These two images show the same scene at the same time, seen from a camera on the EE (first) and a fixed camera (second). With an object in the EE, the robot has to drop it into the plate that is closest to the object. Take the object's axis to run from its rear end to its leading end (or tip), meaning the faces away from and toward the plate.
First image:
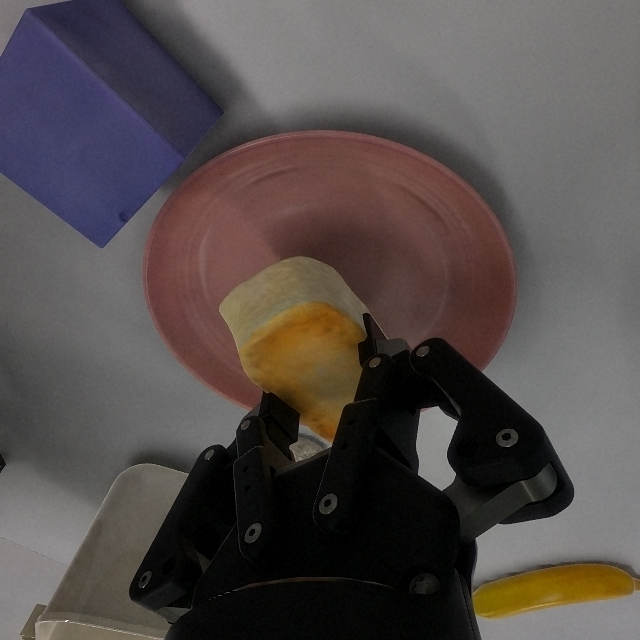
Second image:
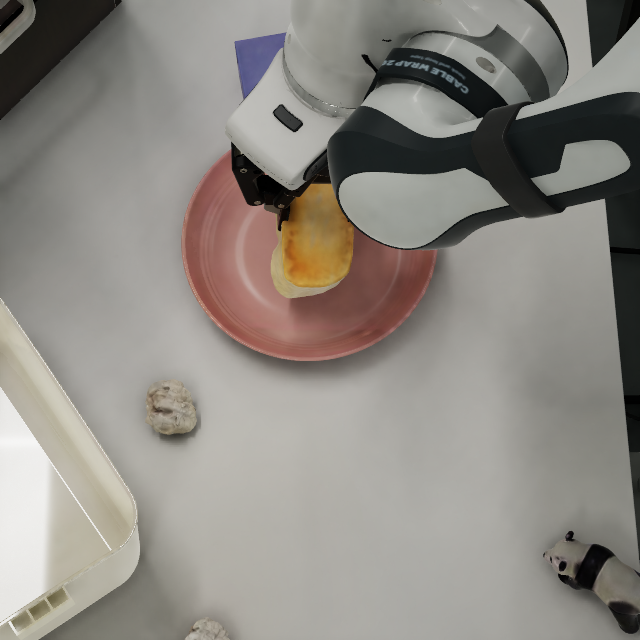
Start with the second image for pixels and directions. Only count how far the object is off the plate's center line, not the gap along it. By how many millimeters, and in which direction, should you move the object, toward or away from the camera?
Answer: 1.0 mm toward the camera
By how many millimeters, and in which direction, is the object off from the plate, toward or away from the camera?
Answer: 1.0 mm away from the camera
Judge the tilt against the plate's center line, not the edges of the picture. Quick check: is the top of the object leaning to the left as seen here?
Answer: No.
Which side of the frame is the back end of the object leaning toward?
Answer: Right
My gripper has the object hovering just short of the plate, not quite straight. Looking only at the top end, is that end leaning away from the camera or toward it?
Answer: Toward the camera.
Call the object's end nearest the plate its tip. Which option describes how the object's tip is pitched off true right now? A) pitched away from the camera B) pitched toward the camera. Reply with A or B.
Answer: A
